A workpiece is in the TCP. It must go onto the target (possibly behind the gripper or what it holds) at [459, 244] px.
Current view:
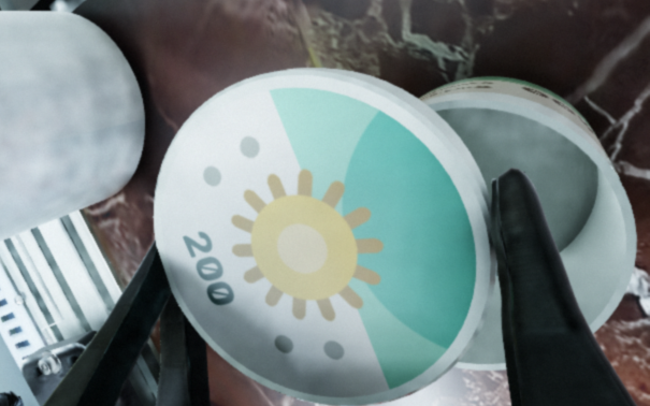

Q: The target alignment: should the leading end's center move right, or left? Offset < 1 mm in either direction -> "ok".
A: Right
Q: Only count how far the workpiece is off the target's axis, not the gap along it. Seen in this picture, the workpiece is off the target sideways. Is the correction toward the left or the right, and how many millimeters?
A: Toward the right, 32 mm
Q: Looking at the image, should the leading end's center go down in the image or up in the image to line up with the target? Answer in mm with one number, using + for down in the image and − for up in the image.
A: 6
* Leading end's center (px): (318, 232)
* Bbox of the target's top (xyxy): [321, 98, 636, 368]
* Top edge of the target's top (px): (482, 98)
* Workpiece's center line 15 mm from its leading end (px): (297, 254)
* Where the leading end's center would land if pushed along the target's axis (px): (346, 204)
